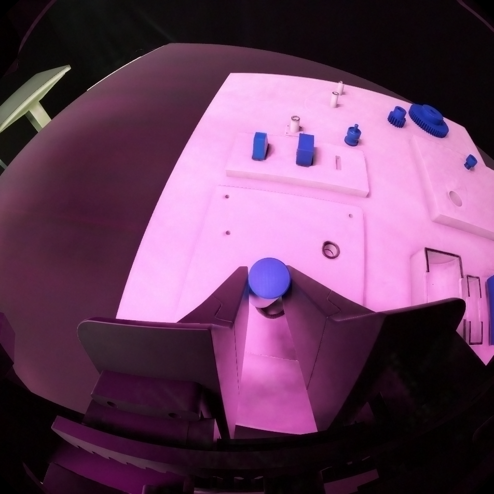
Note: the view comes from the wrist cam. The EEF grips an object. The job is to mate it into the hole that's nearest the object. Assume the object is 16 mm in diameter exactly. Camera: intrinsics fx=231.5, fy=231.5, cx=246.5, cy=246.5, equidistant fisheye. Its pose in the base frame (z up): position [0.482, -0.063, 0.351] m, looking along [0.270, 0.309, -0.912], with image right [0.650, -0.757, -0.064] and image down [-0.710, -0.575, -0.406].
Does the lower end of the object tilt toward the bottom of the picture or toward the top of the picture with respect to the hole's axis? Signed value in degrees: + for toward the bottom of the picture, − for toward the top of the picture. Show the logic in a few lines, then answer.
Lower end at (260, 294)
30 mm back along its center line: (265, 286)
If it were straight, that would be at (260, 280)
The difference has a component of 5.7 px toward the bottom of the picture
At about 2.11 px/mm, that's 5.7 / 2.11 = 2.7 mm
Its back end leans asin(2.7 / 30) = 5° that way, so its lower end points toward the top of the picture
Final answer: -5

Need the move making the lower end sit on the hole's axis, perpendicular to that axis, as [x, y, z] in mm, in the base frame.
[1.9, -7.1, 0.0]

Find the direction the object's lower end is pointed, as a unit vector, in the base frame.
[0.02, 0.11, -0.99]

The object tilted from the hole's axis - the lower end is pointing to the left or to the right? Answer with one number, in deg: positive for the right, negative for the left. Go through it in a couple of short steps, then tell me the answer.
Lower end at (260, 294)
30 mm back along its center line: (265, 286)
If it were straight, that would be at (260, 280)
The difference has a component of 4.8 px to the right
At about 2.19 px/mm, that's 4.8 / 2.19 = 2.2 mm
Its back end leans asin(2.2 / 30) = 4° that way, so its lower end points to the left
Final answer: -4

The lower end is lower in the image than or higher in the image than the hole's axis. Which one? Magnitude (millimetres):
3.2 mm higher

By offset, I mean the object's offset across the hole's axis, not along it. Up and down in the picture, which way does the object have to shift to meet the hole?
Down

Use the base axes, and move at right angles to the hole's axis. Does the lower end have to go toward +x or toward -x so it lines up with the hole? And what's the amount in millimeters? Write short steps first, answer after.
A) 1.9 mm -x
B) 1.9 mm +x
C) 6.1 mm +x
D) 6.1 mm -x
Move to the right ≈ 6.6 mm, along [0.65, -0.76, 0.00]
Move toward the bottom of the picture ≈ 3.2 mm, along [-0.76, -0.65, 0.00]
x: 6.6 × 0.65 + 3.2 × -0.76 = 1.9 mm
Final answer: B

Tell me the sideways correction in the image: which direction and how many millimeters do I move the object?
Right, 6.6 mm

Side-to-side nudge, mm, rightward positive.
6.6 mm
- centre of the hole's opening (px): (272, 299)
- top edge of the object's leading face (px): (260, 280)
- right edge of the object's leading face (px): (274, 294)
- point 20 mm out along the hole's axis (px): (273, 292)
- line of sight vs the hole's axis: 11 deg
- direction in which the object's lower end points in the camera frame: [-0.01, 0.32, 0.95]

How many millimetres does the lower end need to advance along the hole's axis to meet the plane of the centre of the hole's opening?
Hard to tell when looking along the axis: about 0 to 10 mm. A look from the side would help.
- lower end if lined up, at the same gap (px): (272, 299)
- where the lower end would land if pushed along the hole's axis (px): (260, 294)
